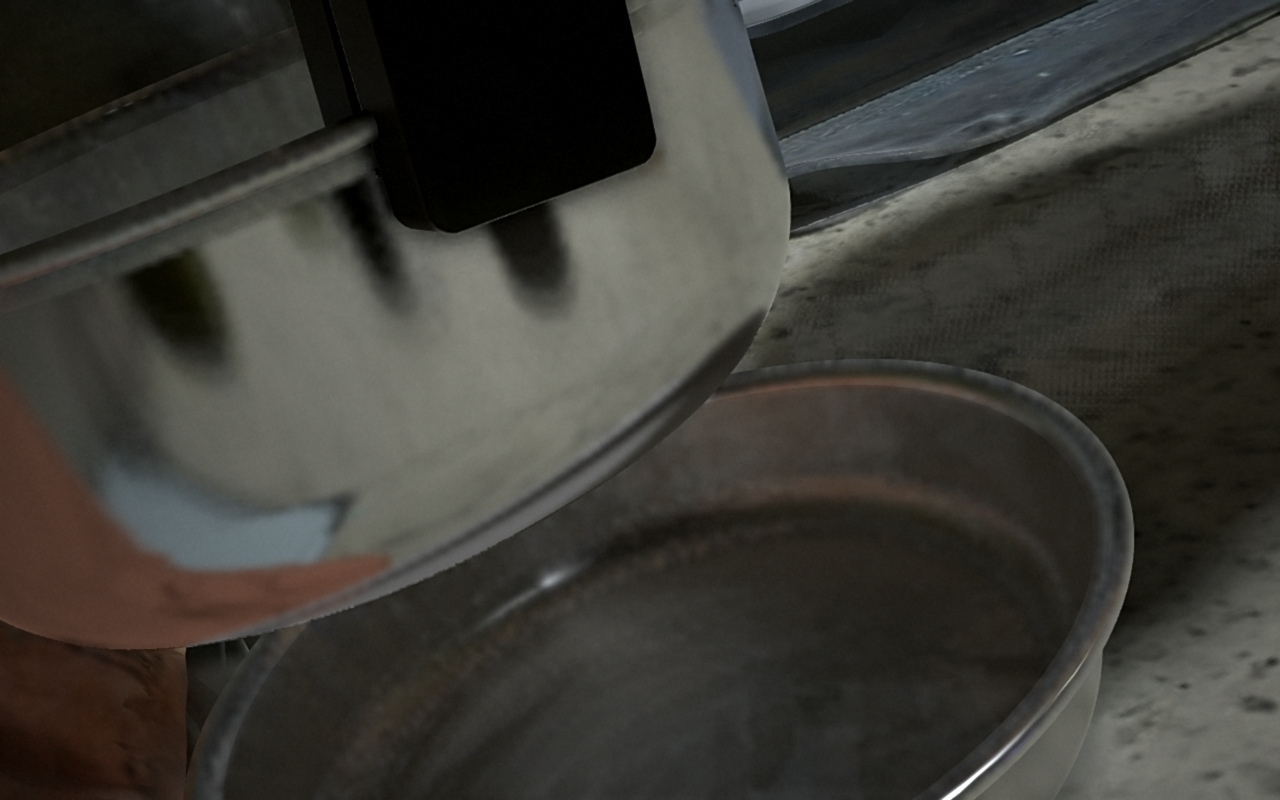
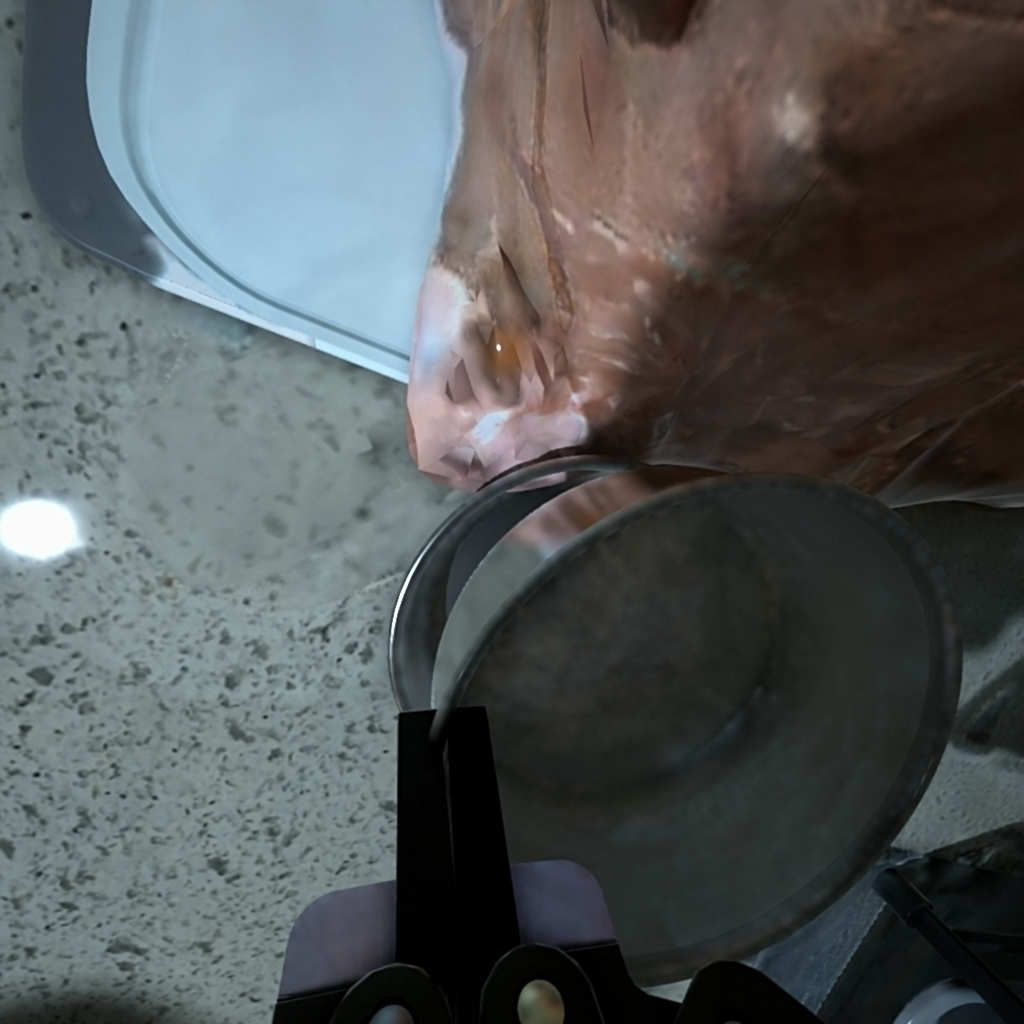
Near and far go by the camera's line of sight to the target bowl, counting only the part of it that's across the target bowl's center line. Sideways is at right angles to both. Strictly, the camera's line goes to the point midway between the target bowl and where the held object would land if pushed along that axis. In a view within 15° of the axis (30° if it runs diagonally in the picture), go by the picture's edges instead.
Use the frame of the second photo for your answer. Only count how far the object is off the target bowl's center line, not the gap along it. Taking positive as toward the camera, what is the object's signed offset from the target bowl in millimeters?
+20 mm
